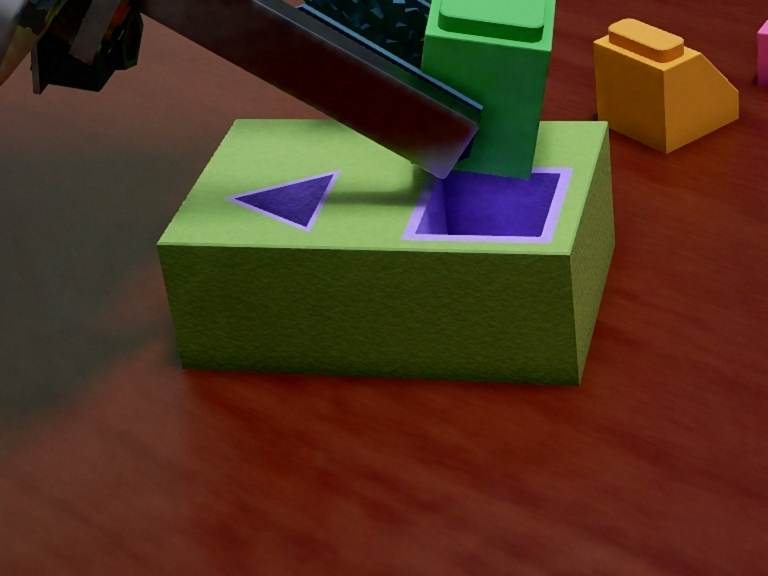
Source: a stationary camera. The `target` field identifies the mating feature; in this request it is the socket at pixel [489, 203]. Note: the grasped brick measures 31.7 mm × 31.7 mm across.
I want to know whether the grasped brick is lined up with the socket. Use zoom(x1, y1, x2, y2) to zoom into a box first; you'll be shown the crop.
zoom(180, 0, 590, 410)
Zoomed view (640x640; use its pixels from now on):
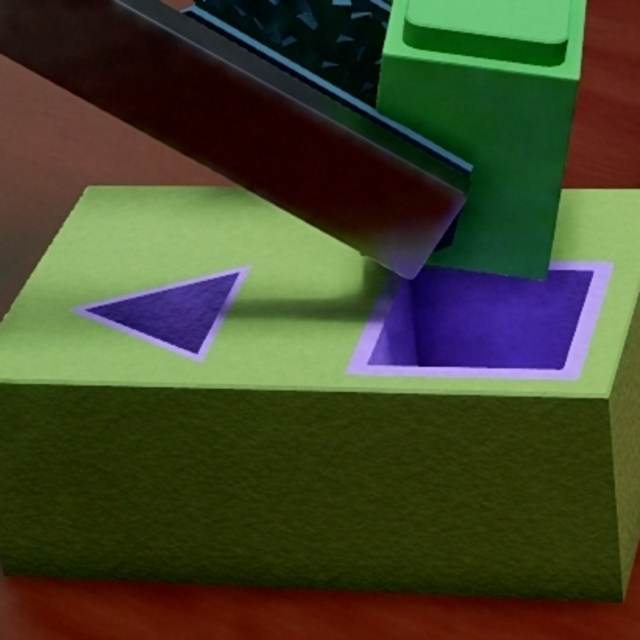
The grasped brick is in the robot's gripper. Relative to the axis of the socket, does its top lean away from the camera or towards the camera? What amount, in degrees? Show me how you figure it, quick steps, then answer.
If it were straight, the grasped brick would be seen about 62° from end-on
It's seen about 59° from end-on
Its top leans 62 - 59 = 3° towards the camera, so its bottom points away from the camera
Answer: 3 deg towards
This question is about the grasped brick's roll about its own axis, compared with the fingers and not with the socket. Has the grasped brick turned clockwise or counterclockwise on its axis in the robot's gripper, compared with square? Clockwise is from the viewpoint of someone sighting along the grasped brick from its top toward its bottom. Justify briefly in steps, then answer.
Across its bottom, its midline runs from (368, 207) to (551, 232)
Square in the fingers, that would run from (369, 202) to (550, 237)
So it's rolled about 6° counterclockwise
Answer: counterclockwise
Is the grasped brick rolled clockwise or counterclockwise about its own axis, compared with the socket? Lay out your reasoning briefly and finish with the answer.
Across its bottom, its midline runs from (368, 207) to (551, 232)
Matched to the socket, that would run from (369, 201) to (550, 238)
So it's rolled about 7° counterclockwise
Answer: counterclockwise
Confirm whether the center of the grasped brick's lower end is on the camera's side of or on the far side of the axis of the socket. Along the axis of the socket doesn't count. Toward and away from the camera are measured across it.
far side
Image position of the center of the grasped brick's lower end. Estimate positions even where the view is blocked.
(459, 220)
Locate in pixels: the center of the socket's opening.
(482, 317)
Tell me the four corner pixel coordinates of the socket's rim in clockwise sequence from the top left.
(407, 267), (594, 270), (563, 369), (366, 365)
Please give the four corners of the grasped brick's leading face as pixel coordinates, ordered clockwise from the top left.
(377, 161), (555, 186), (546, 281), (358, 255)
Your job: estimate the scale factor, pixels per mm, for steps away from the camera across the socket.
3.0
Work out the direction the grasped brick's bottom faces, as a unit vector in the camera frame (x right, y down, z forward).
[-0.09, 0.80, 0.59]
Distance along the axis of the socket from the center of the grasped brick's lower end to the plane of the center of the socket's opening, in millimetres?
5.8 mm
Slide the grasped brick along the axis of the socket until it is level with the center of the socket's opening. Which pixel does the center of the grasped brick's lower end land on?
(462, 249)
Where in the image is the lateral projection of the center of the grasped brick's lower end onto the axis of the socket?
(479, 286)
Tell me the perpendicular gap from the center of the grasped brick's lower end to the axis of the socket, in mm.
24.0
